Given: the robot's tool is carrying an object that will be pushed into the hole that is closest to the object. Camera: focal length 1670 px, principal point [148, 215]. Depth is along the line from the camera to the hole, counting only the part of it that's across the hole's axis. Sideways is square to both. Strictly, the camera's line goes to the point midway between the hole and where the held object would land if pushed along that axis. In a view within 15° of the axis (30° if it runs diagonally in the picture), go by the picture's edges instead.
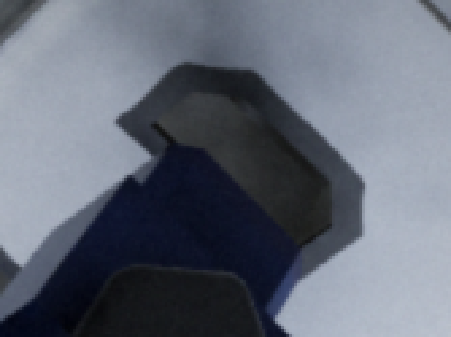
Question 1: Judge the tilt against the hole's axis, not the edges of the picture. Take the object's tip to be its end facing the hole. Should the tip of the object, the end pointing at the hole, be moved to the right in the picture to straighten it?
No
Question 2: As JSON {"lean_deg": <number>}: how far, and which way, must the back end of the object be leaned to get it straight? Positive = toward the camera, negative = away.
{"lean_deg": 4}
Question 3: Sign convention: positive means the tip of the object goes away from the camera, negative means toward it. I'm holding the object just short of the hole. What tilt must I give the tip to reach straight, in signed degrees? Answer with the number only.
4
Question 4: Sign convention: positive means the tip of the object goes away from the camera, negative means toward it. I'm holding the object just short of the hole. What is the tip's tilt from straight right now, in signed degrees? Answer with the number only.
-4
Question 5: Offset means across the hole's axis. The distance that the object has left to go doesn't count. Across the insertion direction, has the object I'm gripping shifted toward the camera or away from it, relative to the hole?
It has shifted toward the camera.
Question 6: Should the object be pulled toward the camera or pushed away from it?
pushed
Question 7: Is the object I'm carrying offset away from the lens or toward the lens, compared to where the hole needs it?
It's offset toward the lens.
